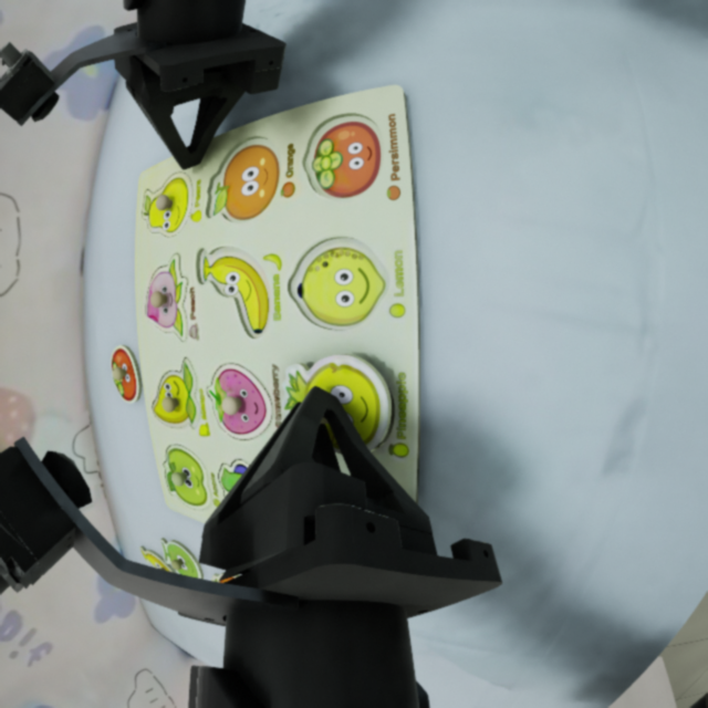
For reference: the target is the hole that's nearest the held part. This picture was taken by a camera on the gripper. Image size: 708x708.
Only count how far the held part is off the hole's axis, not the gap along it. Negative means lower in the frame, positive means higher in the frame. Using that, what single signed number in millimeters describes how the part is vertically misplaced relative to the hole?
+6.5 mm

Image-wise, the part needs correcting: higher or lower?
Lower

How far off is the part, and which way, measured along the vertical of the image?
6.5 mm toward the top

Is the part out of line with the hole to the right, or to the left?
right

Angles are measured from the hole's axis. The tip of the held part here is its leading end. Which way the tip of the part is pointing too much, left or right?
It points too much to the right.
